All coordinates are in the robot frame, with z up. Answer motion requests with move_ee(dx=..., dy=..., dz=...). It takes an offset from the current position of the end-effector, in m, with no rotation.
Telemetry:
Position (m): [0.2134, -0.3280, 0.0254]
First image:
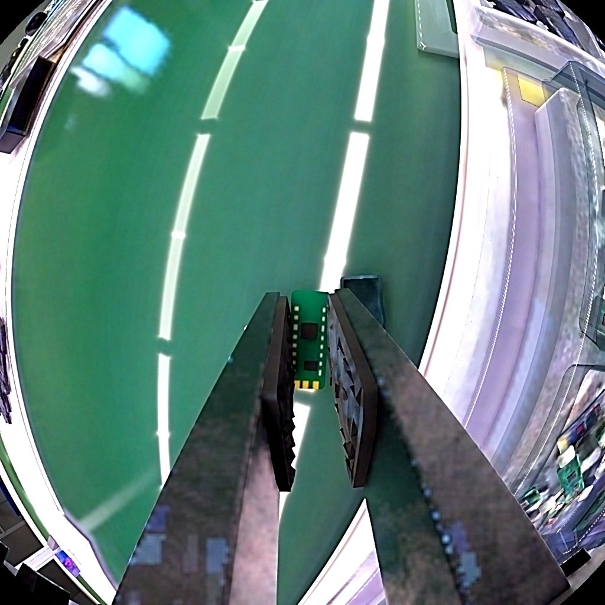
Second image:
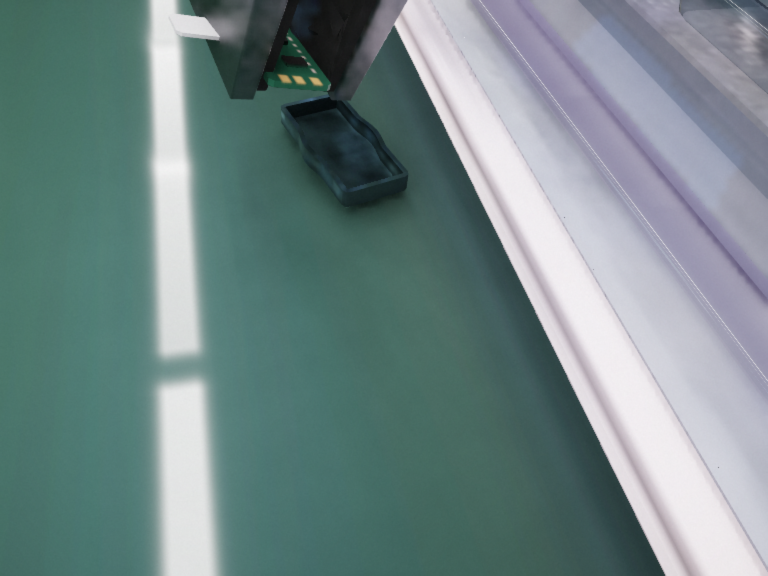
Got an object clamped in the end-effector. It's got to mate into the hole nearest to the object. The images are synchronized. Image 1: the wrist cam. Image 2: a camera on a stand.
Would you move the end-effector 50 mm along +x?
move_ee(dx=0.0500, dy=0.0000, dz=0.0000)
